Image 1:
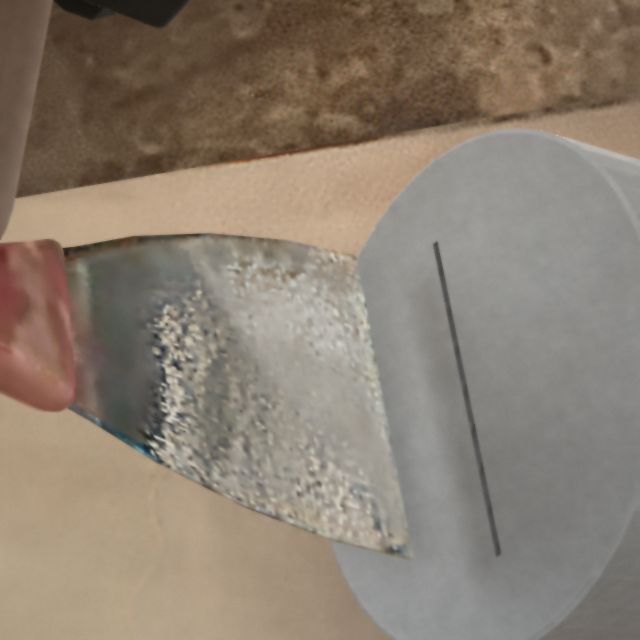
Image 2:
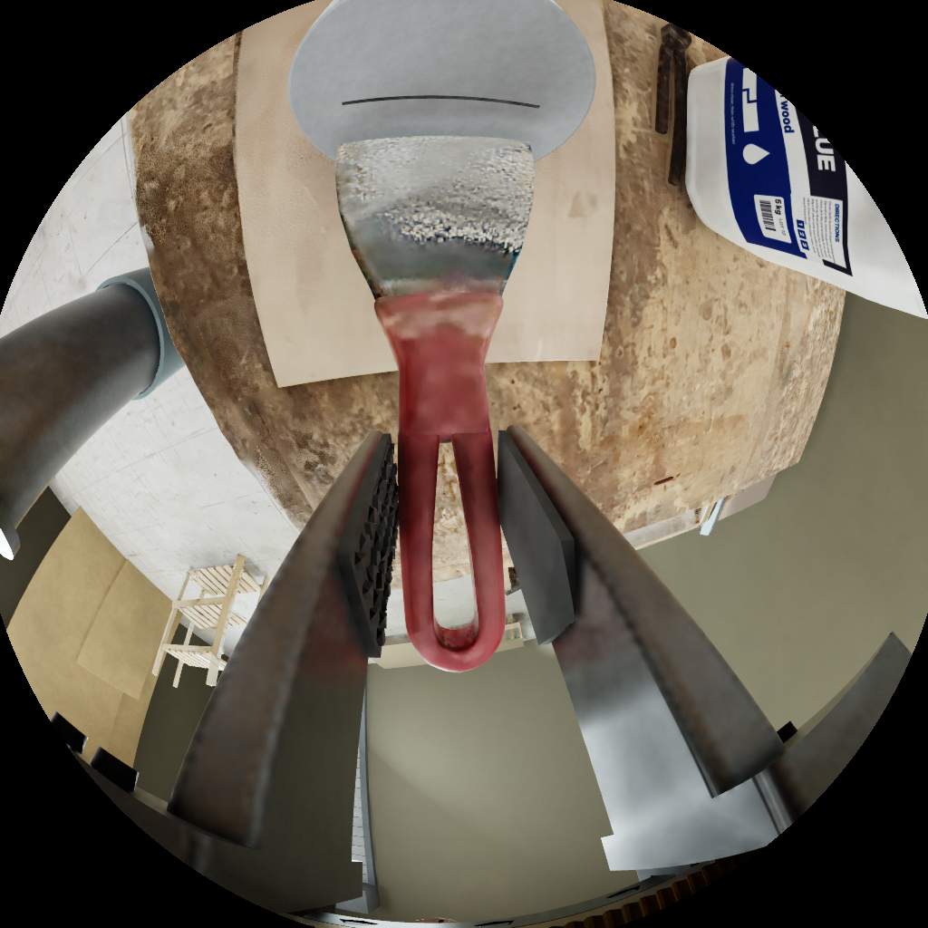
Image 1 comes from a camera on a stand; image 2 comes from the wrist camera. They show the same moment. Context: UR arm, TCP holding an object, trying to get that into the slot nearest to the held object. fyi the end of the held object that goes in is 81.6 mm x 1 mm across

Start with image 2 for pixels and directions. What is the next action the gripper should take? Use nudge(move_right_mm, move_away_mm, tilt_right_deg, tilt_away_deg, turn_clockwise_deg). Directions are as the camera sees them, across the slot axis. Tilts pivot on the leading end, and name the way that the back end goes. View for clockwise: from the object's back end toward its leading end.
nudge(3.5, -13.8, 0, 4, 1)
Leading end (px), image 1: [382, 399]
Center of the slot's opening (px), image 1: [465, 391]
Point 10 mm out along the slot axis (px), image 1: [431, 385]
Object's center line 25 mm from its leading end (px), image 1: [298, 380]
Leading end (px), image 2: [434, 136]
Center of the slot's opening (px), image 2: [442, 97]
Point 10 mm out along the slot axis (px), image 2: [442, 108]
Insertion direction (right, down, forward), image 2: [-0.05, -1.00, -0.07]
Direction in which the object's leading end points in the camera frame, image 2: [-0.05, -1.00, 0.00]
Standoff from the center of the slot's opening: 13.8 mm
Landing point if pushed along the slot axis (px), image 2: [434, 120]
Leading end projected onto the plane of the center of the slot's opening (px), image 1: [427, 407]
